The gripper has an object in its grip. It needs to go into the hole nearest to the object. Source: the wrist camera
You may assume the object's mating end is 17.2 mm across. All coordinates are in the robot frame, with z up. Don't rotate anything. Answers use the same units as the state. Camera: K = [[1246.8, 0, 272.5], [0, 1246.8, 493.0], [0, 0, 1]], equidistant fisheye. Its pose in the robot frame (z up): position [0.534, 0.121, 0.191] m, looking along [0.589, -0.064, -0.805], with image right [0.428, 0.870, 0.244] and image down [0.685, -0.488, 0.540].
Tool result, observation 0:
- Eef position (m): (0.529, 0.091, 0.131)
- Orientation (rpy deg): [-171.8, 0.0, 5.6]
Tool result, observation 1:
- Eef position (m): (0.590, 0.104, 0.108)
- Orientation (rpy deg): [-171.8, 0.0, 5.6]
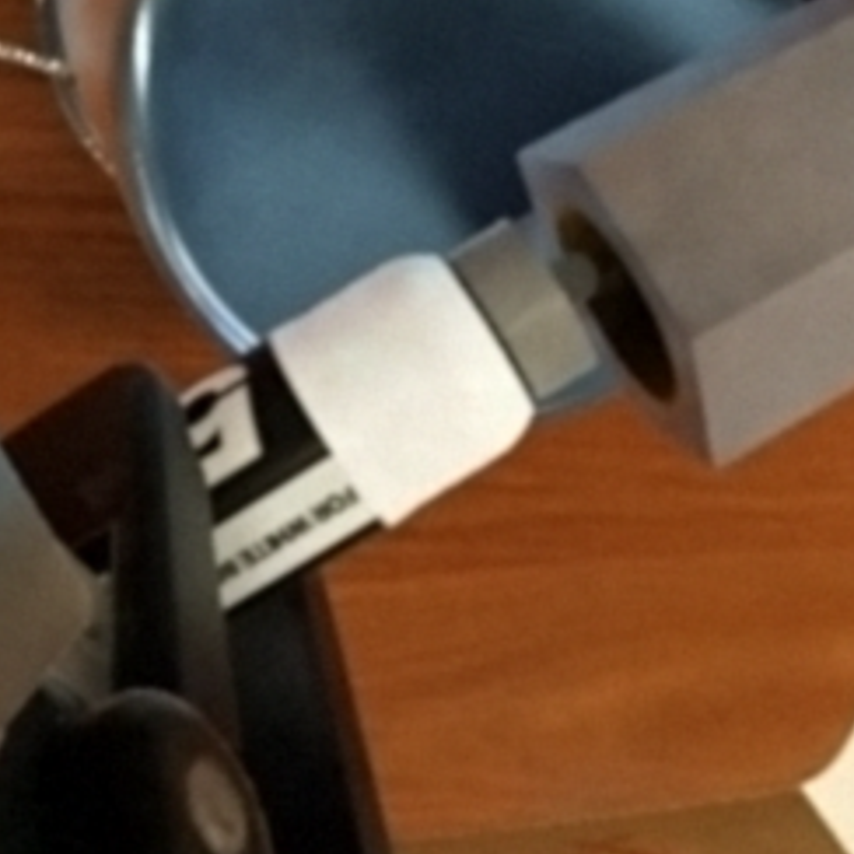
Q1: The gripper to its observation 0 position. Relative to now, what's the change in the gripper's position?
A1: (-0.061, -0.013, 0.023)

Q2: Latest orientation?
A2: [-171.8, 0.0, 5.6]

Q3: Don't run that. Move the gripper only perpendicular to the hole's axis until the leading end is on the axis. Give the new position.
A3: (0.595, 0.104, 0.106)

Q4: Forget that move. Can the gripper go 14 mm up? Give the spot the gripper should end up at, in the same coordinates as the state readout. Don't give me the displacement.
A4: (0.590, 0.104, 0.122)
